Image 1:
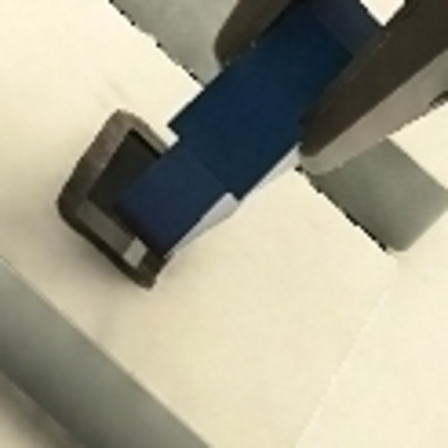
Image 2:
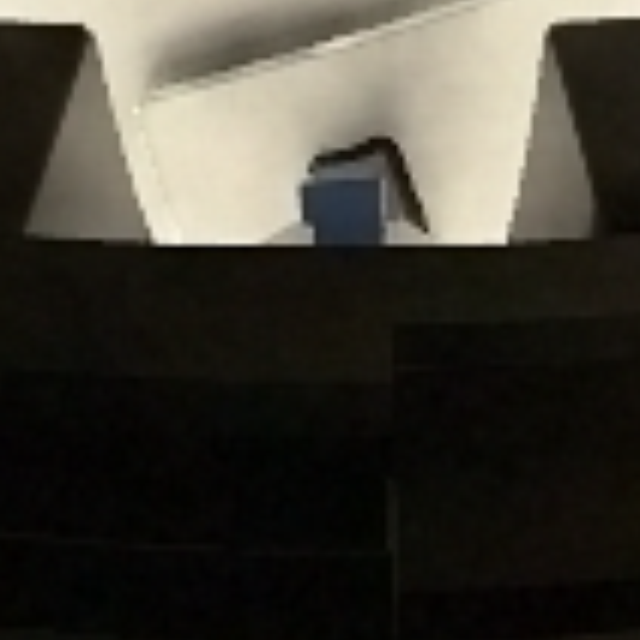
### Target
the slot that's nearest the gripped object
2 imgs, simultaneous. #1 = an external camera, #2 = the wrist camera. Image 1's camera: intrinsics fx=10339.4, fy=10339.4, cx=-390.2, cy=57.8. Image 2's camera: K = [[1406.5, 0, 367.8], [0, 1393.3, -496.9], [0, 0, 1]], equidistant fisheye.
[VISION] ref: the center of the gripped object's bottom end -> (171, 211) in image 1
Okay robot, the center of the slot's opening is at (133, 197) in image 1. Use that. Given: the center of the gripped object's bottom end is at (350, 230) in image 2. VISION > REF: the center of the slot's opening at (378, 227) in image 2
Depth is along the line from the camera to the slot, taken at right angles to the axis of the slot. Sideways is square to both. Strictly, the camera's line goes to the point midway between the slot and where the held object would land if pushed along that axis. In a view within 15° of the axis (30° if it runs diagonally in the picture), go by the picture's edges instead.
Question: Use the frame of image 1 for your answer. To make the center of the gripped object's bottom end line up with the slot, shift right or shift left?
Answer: left
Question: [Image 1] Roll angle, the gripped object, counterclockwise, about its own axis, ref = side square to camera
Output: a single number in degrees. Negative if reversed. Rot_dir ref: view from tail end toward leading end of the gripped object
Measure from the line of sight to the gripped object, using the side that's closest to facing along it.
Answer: -6
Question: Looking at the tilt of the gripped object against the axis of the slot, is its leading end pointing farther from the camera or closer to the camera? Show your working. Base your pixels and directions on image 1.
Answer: If it were straight, the gripped object would be seen about 61° from end-on
It's seen about 65° from end-on
Its tail end leans 65 - 61 = 4° farther from the camera, so its leading end points closer to the camera
Answer: closer
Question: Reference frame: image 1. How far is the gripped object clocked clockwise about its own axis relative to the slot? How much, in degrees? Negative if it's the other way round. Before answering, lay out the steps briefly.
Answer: Across its leading end, its midline runs from (146, 185) to (196, 238)
Matched to the slot, that would run from (144, 187) to (198, 235)
So it's rolled about 12° clockwise
Answer: +12
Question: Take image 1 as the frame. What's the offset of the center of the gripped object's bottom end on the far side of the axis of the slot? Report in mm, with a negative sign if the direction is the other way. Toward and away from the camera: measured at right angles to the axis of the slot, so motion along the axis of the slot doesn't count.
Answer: -0.9
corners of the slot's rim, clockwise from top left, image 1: (130, 125), (192, 181), (136, 270), (73, 213)
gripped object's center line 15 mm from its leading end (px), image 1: (278, 102)
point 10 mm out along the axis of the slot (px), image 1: (202, 128)
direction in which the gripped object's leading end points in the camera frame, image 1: [-0.61, 0.66, 0.44]
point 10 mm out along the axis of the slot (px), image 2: (378, 250)
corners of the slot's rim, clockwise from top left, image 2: (325, 168), (384, 151), (430, 285), (372, 302)
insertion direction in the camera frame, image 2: [0.01, 0.24, 0.97]
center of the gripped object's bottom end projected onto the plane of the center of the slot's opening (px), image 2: (350, 226)
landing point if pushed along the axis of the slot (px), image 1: (156, 227)
